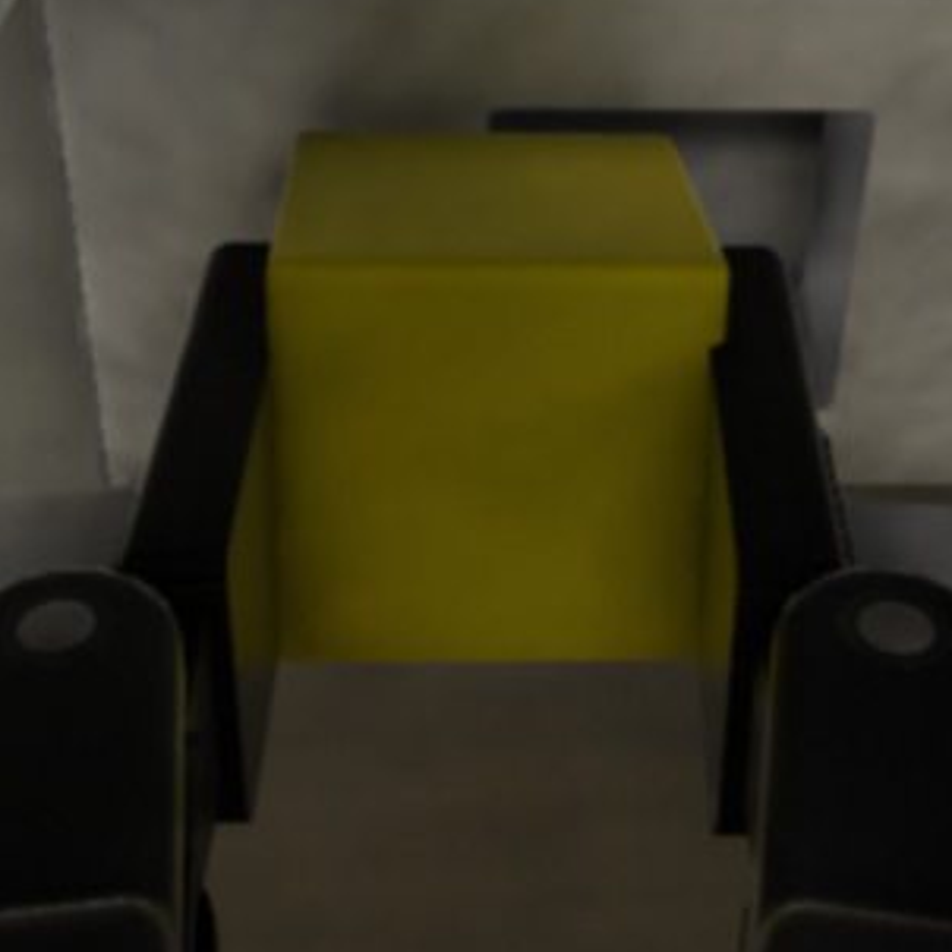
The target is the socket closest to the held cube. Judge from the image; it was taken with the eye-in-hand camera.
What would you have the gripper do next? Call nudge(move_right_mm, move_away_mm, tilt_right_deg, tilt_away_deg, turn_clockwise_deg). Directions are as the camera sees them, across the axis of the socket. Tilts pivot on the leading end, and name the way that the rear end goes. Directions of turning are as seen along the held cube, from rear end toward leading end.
nudge(16.0, 2.4, -3, 14, -1)
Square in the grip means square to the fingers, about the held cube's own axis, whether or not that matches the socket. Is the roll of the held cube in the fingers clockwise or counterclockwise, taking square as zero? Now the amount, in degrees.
clockwise, 0.5°
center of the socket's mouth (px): (669, 268)
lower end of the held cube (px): (481, 304)
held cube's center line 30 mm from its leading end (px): (496, 472)
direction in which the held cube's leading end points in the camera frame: [-0.06, -0.34, 0.94]
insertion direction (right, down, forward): [-0.03, -0.56, 0.83]
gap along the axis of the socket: 6.0 mm
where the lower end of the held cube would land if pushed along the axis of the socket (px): (480, 262)
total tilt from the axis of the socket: 14.5°
